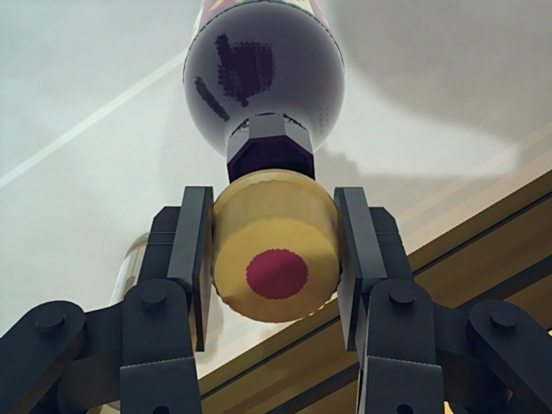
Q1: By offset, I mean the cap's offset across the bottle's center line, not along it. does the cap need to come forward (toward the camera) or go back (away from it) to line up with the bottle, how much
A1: forward, 2.5 mm
